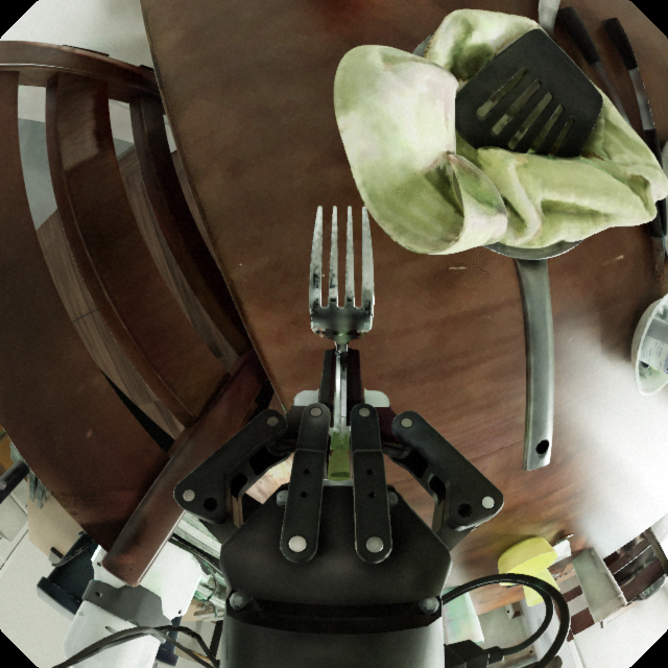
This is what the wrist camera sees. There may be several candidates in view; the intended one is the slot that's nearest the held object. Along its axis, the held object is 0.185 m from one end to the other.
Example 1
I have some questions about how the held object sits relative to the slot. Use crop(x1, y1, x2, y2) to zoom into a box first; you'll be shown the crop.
crop(260, 370, 400, 510)
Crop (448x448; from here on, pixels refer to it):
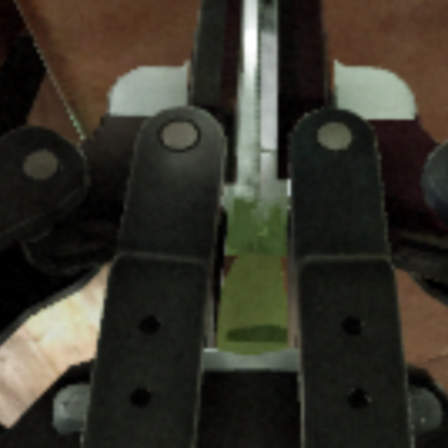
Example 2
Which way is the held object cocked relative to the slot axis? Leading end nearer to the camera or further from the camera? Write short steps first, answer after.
If it were straight, the held object would be seen about 48° from end-on
It's seen about 26° from end-on
Its back end leans 48 - 26 = 22° nearer to the camera, so its leading end points further from the camera
Answer: Further
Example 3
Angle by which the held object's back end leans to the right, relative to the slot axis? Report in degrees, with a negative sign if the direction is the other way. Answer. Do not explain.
0
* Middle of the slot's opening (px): (267, 333)
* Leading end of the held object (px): (255, 253)
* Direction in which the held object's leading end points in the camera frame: [0.01, 0.74, 0.68]
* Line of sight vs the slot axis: 43°
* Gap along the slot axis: 27.8 mm
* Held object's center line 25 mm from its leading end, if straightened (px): (258, 175)
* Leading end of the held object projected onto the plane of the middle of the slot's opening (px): (252, 327)
